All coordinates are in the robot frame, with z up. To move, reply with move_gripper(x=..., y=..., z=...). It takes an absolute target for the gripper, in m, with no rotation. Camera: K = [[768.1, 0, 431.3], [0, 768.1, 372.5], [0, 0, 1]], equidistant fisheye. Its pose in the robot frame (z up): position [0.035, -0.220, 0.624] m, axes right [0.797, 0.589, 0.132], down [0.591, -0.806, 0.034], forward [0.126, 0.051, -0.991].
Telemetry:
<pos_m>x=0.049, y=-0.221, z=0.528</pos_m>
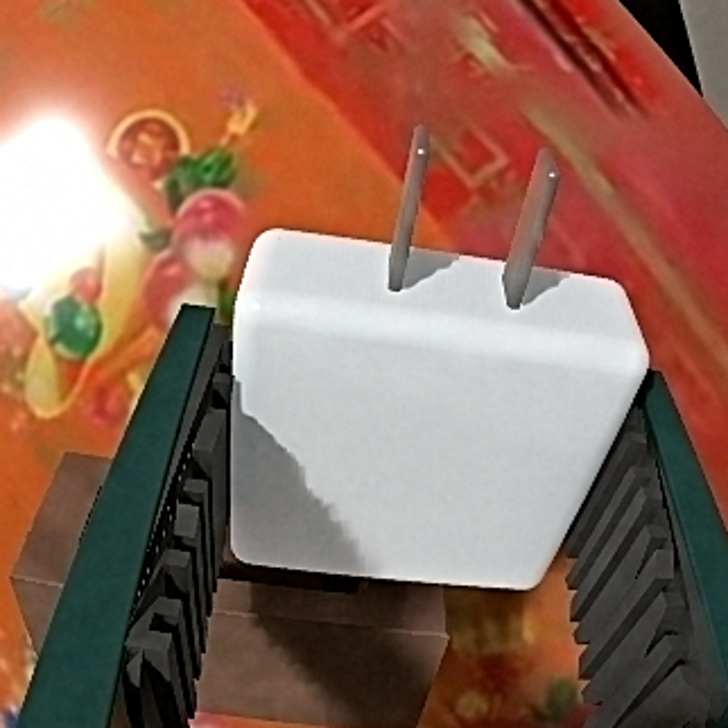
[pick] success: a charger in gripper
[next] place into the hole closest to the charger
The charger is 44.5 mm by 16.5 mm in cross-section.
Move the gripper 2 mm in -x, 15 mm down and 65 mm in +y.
move_gripper(x=0.047, y=-0.156, z=0.513)
